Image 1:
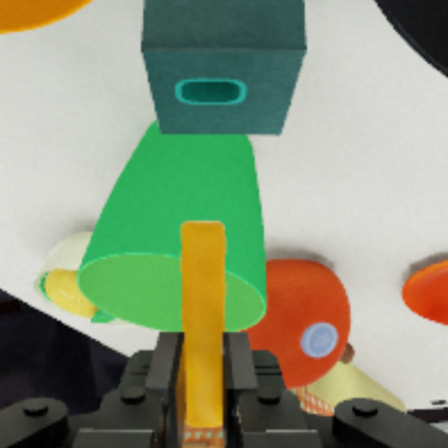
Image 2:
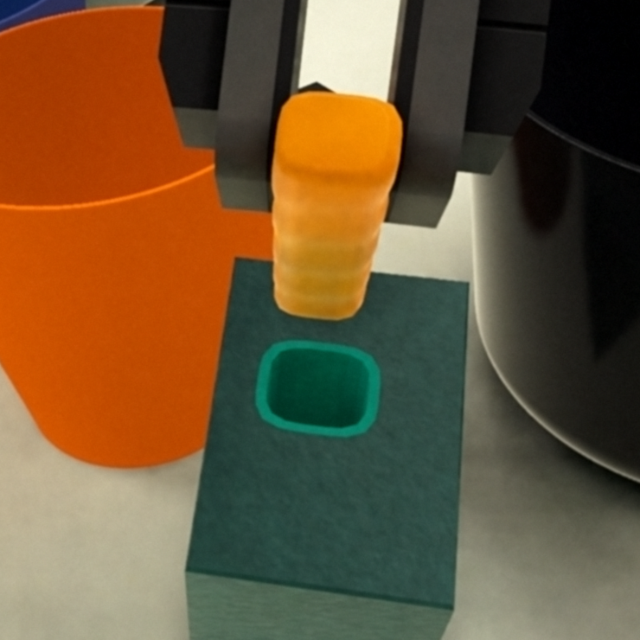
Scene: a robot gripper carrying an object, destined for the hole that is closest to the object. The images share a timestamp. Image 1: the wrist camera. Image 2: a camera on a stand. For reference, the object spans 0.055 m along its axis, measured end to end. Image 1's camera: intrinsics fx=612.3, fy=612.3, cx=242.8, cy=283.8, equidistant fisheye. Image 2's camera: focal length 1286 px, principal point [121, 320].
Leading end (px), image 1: [202, 222]
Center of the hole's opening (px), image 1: [210, 92]
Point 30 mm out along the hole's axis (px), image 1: [209, 201]
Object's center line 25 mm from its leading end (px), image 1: [203, 317]
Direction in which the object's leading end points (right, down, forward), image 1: [0.01, -0.98, -0.20]
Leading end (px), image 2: [318, 286]
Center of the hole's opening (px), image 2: [318, 387]
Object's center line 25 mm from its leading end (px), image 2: [324, 230]
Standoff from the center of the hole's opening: 34.3 mm
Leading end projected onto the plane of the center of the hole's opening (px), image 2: [304, 408]
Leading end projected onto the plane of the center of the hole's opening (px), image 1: [204, 98]
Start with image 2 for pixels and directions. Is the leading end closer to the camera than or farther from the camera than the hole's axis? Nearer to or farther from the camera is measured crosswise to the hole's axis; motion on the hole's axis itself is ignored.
Closer
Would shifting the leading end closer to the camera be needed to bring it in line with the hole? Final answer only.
No
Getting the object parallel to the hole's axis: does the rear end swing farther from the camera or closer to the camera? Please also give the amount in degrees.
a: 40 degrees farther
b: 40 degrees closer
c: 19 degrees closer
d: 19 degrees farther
d
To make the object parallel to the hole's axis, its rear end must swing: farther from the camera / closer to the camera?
Farther
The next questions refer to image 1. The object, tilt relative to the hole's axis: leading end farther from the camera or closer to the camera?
Closer
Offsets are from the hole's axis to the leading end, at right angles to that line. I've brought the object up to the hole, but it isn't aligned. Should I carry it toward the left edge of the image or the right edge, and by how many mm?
The right edge, 1.6 mm
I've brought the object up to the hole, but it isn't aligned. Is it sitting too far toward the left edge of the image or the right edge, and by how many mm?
The left edge, 1.6 mm
